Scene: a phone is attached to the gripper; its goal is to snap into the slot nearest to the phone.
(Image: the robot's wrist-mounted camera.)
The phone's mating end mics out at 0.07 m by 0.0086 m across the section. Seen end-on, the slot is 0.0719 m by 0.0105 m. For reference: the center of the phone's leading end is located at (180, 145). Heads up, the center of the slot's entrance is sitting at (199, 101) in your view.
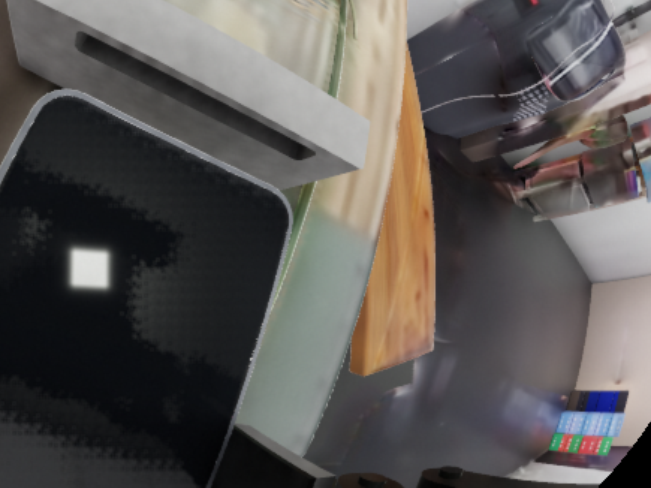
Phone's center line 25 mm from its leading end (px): (142, 241)
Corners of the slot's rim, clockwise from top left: (76, 28), (319, 153), (298, 161), (74, 48)
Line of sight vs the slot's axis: 63 degrees
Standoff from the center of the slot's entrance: 13.2 mm
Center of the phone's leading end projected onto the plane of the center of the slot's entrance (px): (198, 101)

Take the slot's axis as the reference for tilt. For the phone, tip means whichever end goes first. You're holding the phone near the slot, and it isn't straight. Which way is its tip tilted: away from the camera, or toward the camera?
away

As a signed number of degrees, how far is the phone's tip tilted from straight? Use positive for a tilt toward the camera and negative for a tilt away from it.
-4°
